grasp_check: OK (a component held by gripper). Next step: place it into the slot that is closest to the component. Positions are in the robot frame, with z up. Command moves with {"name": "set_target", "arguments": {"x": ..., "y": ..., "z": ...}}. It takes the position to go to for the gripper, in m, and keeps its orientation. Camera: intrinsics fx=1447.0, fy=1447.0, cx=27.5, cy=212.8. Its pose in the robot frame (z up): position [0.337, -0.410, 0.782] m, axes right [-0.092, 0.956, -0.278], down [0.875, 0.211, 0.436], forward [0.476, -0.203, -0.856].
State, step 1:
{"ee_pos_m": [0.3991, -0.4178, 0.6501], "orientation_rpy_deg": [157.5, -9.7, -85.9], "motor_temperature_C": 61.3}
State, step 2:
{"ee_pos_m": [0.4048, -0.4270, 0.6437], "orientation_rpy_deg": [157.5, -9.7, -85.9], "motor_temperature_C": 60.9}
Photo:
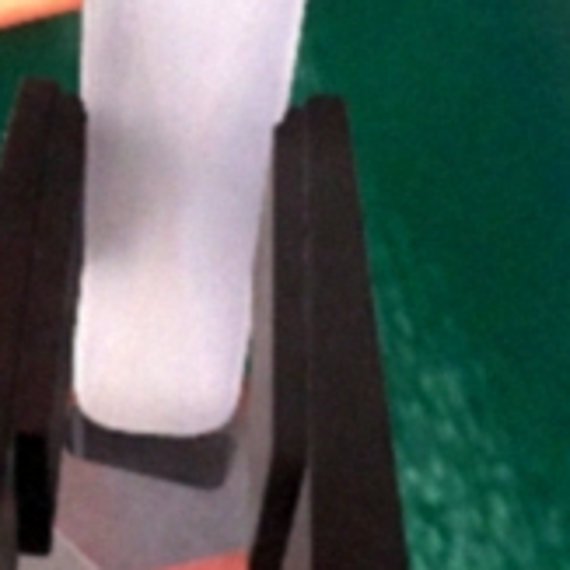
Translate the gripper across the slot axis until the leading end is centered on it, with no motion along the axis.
{"name": "set_target", "arguments": {"x": 0.4060, "y": -0.4270, "z": 0.6461}}

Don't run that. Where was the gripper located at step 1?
[0.3991, -0.4178, 0.6501]

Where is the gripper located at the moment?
[0.4048, -0.4270, 0.6437]
